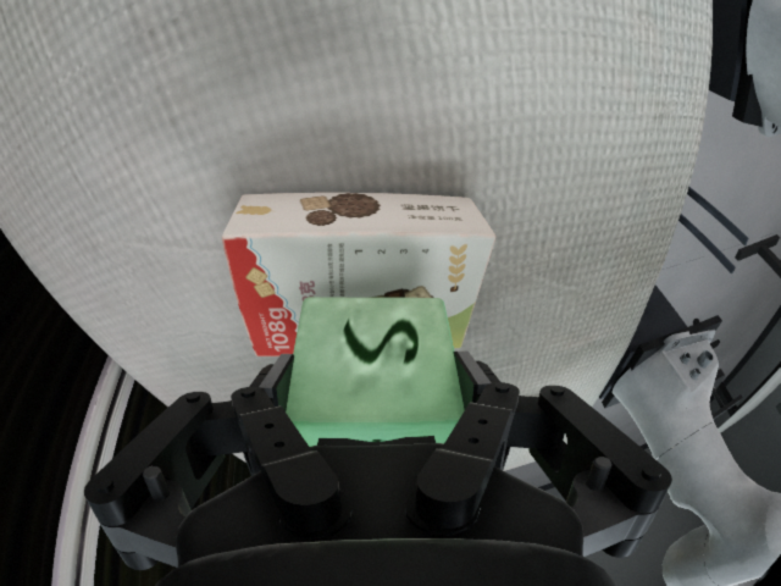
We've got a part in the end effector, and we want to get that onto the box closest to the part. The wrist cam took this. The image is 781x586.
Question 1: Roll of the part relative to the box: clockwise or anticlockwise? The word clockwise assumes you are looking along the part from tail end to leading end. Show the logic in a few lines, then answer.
Across its leading end, its midline runs from (311, 339) to (437, 339)
Matched to the box, that would run from (311, 338) to (436, 340)
So it's rolled about 2° anticlockwise
=> anticlockwise
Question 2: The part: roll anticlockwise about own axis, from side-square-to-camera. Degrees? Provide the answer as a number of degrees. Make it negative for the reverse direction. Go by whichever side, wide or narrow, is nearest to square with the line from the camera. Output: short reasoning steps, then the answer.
Across its leading end, its midline runs from (311, 339) to (437, 339)
Square to the camera, that would run from (311, 340) to (437, 338)
So it's rolled about 1° clockwise
=> -1
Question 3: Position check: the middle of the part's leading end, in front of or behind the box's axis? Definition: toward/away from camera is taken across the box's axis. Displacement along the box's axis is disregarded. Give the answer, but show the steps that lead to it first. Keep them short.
Leading end at (374, 340), box at (361, 304)
Gap along the axis ≈ 23.6 mm
Pushed straight on, it lands at (370, 310)
Its miss has a component of 6.7 px away from the viewer
Scale that way ≈ 1.16 px/mm
Offset = 6.7 / 1.16 = 5.8 mm
=> behind
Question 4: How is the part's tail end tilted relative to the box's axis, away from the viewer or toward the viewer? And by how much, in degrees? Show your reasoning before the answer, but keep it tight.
If it were straight, the part would be seen about 51° from end-on
It's seen about 50° from end-on
Its tail end leans 51 - 50 = 1° toward the viewer, so its leading end points away from the viewer
=> toward, 1°
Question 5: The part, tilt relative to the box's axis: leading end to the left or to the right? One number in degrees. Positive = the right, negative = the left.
5
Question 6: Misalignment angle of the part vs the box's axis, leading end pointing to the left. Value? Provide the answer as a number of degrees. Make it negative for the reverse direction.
-5
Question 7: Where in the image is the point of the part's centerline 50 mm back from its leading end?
(376, 419)
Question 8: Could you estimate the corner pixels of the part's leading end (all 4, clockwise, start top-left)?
(303, 295), (446, 296), (429, 373), (317, 373)
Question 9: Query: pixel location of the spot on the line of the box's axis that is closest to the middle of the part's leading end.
(364, 334)
